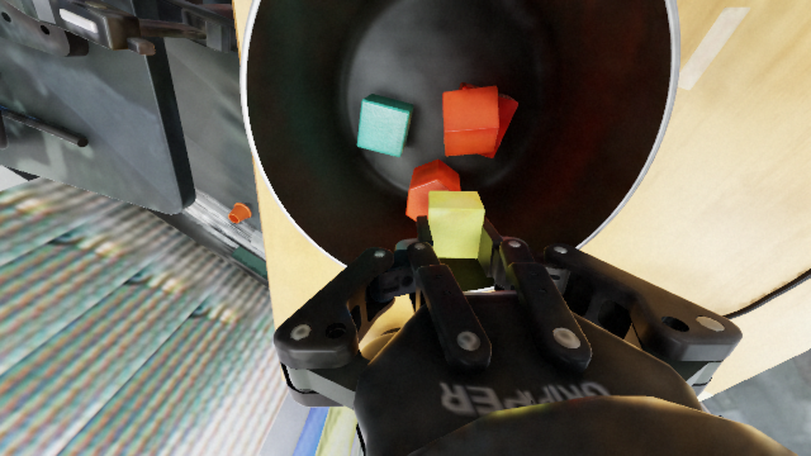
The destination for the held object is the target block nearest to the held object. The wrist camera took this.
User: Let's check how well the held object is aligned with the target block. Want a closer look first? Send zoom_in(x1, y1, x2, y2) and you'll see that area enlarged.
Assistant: zoom_in(360, 110, 540, 290)
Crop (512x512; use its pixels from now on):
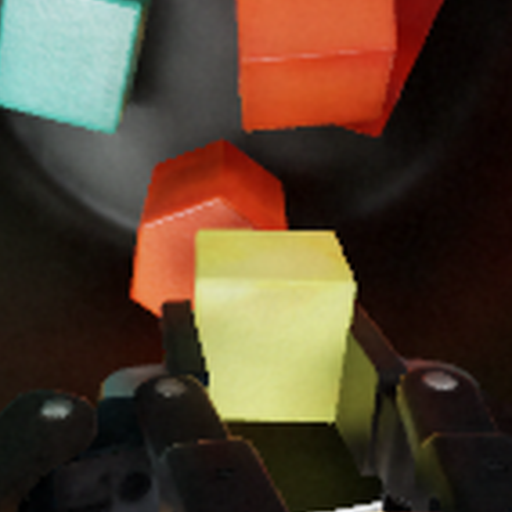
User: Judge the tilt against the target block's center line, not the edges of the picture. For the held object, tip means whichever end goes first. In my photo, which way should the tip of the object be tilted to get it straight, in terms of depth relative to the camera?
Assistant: Toward the camera
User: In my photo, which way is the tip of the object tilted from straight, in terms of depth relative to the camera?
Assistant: Away from the camera
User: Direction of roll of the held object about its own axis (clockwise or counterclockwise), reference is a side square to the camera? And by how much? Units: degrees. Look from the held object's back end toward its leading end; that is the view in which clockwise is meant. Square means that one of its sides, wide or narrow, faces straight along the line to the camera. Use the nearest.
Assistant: 12 degrees clockwise
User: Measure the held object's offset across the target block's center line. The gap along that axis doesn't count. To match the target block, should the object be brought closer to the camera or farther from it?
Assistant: Farther
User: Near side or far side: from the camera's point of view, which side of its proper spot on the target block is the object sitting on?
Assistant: Near side
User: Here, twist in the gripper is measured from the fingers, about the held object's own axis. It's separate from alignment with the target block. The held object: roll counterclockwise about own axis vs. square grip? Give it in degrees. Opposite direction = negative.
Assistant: 0
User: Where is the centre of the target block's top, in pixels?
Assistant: (207, 273)
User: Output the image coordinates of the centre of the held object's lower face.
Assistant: (260, 294)
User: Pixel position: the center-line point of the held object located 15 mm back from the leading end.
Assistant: (264, 325)
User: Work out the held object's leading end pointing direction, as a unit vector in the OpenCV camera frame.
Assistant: [0.08, -0.49, 0.87]
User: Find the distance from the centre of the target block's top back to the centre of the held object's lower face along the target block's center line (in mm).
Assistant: 12.9
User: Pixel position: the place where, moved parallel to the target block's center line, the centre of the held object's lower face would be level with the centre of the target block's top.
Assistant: (259, 267)
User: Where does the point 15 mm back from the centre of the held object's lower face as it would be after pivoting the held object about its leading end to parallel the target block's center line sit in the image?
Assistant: (261, 330)
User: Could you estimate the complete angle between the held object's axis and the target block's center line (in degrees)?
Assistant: 6
